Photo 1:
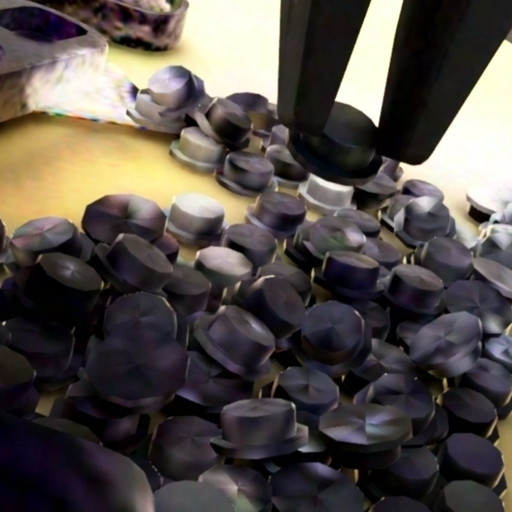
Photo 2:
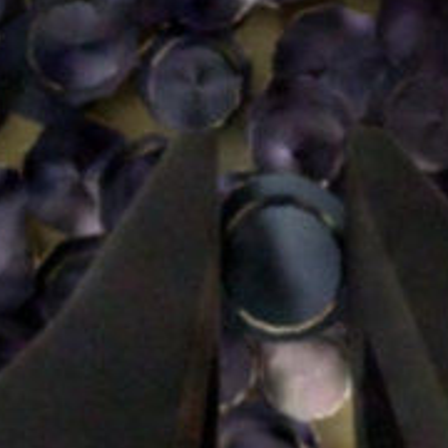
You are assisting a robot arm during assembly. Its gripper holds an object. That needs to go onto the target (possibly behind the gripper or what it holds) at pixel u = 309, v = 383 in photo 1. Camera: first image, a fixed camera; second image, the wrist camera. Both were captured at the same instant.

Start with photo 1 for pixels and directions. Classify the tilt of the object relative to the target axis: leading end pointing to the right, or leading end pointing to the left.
Left

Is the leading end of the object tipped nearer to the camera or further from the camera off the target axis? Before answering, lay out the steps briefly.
If it were straight, the object would be seen about 68° from end-on
It's seen about 56° from end-on
Its tail end leans 68 - 56 = 12° nearer to the camera, so its leading end points further from the camera
Answer: Further
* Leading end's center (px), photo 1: (332, 152)
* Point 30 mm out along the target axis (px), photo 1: (367, 207)
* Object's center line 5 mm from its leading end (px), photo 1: (345, 123)
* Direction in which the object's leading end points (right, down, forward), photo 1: [-0.41, 0.66, 0.63]
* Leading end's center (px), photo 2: (280, 254)
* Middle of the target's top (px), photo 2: (195, 88)
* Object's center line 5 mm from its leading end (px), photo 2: (283, 266)
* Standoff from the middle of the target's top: 35.2 mm
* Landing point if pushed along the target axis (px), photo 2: (251, 117)
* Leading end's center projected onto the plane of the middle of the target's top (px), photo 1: (268, 364)
